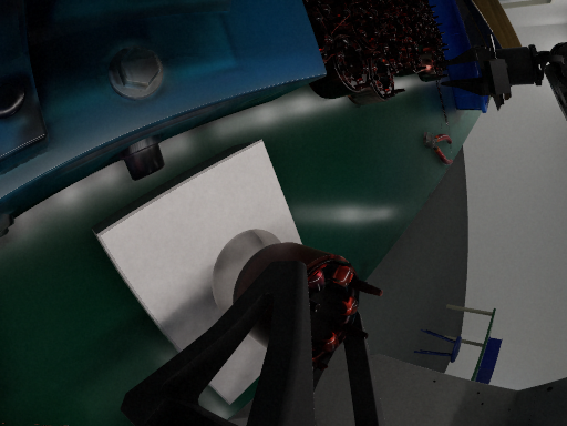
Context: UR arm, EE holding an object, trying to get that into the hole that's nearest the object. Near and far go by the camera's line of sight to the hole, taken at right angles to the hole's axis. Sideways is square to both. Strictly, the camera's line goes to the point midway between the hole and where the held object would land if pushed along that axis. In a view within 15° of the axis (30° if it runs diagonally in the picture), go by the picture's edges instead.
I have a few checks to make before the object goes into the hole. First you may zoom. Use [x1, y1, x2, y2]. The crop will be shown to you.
[180, 190, 400, 410]
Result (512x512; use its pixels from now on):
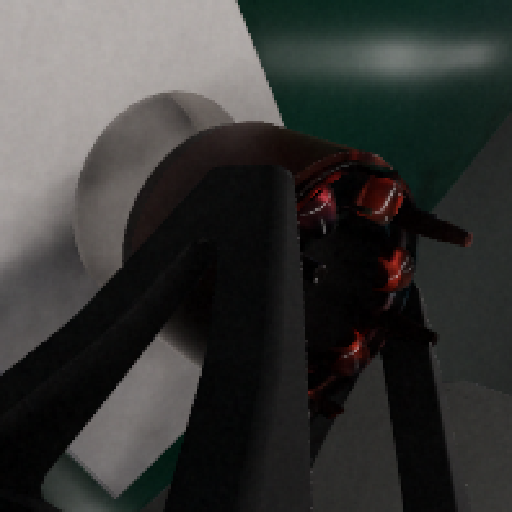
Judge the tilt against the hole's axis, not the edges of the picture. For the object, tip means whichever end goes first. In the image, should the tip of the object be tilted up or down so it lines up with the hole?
down
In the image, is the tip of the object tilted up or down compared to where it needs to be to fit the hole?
up
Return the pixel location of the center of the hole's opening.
(171, 202)
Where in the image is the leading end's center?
(219, 233)
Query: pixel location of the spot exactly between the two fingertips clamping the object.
(330, 233)
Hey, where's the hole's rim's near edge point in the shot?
(81, 167)
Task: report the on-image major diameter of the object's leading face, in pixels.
223 px
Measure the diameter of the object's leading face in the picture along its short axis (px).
160 px
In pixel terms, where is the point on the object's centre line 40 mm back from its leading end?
(373, 308)
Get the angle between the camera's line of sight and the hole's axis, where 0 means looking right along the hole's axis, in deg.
40°
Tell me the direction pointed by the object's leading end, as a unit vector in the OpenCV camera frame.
[-0.65, -0.13, 0.75]
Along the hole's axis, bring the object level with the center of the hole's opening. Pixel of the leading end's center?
(167, 214)
